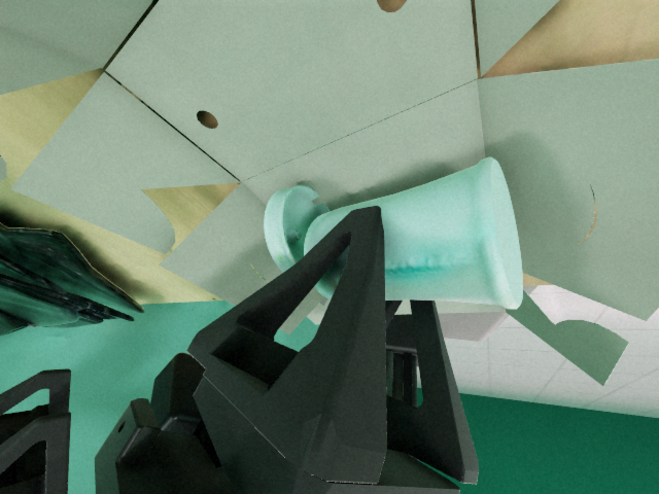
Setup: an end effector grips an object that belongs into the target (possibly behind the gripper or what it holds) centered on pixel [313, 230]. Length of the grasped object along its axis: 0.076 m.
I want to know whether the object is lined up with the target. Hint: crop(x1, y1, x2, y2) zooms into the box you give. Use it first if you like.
crop(170, 20, 530, 380)
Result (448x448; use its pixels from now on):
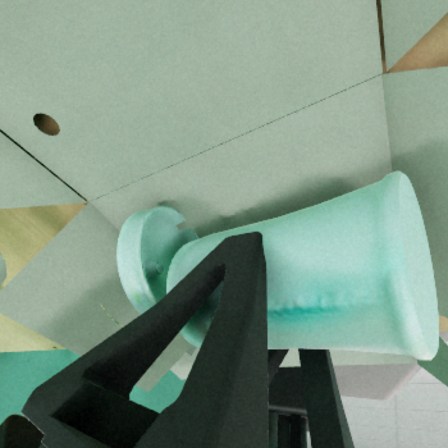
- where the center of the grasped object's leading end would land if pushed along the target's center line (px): [188, 297]
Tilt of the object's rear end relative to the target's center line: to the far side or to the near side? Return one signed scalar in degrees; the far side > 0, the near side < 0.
-12
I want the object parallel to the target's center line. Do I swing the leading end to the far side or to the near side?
near side
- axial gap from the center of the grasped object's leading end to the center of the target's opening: 10 mm
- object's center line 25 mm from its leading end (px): [257, 286]
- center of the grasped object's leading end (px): [207, 293]
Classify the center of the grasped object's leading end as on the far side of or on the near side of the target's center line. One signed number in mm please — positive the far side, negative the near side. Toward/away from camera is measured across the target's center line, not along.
+3
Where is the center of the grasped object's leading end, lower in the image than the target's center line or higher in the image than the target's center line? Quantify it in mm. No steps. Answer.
lower, 16 mm
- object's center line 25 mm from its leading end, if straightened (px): [262, 284]
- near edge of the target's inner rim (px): [142, 266]
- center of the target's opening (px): [178, 262]
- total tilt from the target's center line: 12°
